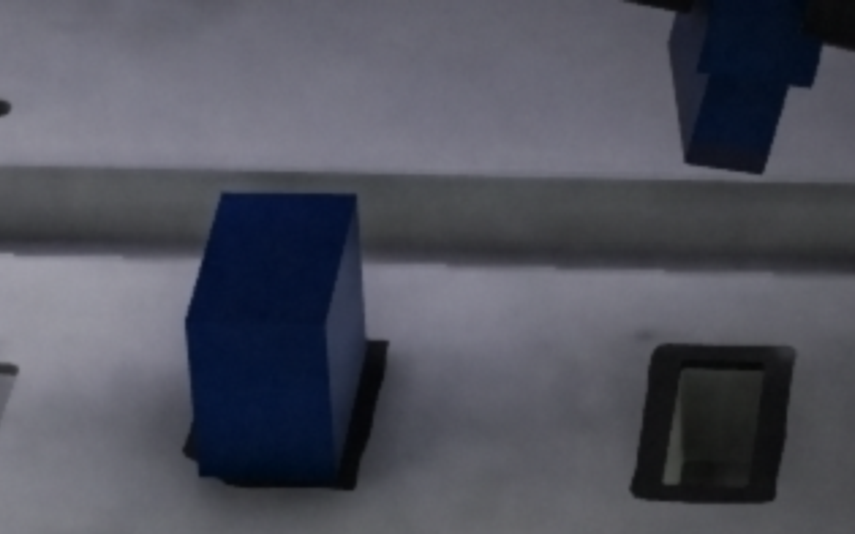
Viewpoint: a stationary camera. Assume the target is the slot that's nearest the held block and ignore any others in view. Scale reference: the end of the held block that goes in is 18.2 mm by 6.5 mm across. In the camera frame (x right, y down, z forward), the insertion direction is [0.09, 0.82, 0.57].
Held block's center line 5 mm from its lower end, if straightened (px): (713,54)
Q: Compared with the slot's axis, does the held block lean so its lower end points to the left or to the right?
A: Left
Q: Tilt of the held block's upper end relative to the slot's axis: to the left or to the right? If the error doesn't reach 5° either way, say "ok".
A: Right
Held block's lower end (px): (714,107)
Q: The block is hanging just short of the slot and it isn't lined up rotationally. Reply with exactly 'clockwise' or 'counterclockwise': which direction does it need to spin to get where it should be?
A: clockwise
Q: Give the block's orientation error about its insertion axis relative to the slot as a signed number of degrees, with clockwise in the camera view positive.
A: -10°
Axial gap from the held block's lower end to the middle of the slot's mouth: 31 mm
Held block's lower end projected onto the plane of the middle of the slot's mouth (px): (719,423)
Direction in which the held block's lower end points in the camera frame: [-0.15, 0.78, 0.61]
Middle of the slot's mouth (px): (713,422)
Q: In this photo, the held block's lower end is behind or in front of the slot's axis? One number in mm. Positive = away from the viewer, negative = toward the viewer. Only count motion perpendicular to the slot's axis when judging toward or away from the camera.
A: 0
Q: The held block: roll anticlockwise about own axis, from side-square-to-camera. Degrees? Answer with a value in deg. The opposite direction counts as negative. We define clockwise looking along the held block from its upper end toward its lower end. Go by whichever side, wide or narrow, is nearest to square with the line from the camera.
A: +13
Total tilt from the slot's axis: 14°
